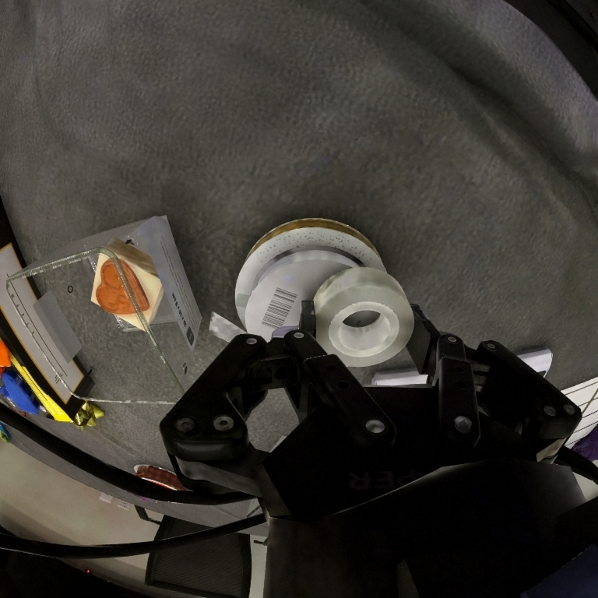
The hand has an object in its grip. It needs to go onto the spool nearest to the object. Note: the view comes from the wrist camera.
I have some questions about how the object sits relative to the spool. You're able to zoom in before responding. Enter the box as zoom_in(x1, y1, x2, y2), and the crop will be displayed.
zoom_in(170, 100, 510, 440)
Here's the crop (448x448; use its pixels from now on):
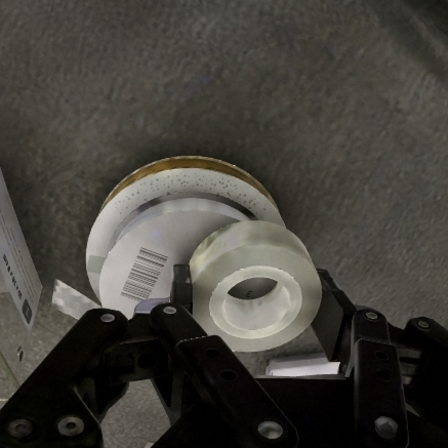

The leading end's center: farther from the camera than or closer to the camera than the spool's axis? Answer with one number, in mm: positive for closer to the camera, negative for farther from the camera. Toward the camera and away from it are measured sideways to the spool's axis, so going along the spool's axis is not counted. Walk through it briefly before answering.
Leading end at (247, 275), spool at (192, 296)
Gap along the axis ≈ 0.9 mm
Pushed straight on, it lands at (247, 274)
Its miss has a component of 14.2 px closer to the camera
Scale that way ≈ 1.86 px/mm
Offset = 14.2 / 1.86 = 7.6 mm
So: +7.6
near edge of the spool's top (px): (176, 211)
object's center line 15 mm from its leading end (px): (252, 297)
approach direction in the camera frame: [0.02, -0.54, 0.84]
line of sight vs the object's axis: 36°
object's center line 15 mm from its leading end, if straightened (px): (252, 297)
